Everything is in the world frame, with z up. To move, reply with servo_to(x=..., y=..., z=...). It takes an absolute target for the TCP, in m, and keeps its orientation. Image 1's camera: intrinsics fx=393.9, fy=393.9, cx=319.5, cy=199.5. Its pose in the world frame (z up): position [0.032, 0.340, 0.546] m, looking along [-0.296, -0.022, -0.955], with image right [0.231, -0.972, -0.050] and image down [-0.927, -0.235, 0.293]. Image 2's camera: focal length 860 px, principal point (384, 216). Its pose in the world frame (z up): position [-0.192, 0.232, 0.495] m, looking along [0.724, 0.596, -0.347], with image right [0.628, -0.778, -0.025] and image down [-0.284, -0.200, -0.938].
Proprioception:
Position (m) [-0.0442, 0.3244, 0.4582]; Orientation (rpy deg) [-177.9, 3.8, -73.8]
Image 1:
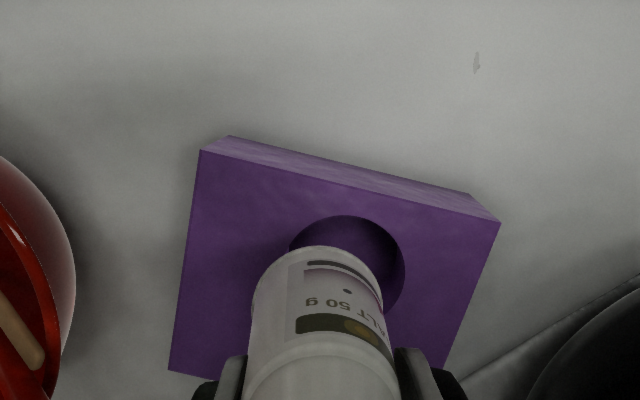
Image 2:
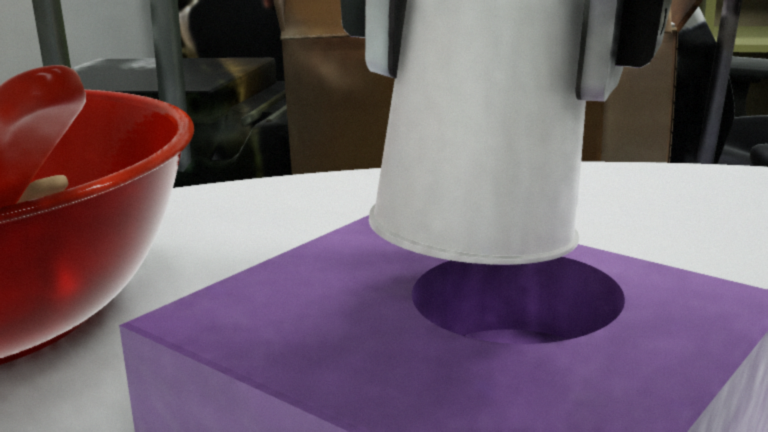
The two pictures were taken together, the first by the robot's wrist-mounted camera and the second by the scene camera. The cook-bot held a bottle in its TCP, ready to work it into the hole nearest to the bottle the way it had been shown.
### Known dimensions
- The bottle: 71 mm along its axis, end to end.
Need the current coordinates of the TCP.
[-0.0442, 0.3244, 0.4582]
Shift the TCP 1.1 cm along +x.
servo_to(x=-0.0332, y=0.3244, z=0.4582)
